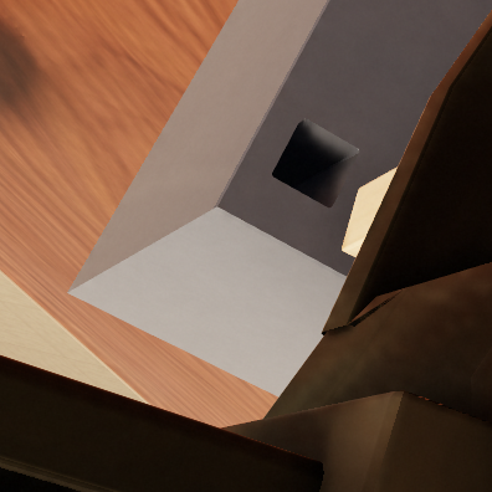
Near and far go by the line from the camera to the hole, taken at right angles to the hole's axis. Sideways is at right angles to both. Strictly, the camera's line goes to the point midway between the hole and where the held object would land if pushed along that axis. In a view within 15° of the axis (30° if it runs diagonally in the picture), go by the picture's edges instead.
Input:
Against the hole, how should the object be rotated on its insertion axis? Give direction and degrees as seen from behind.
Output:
Clockwise 9°

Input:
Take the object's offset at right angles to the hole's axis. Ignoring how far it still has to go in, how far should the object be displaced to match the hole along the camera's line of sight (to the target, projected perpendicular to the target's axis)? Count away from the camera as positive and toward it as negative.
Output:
+11 mm

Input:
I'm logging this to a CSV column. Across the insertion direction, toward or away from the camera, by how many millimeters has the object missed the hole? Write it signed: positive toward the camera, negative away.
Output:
11

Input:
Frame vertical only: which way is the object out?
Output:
Toward the bottom
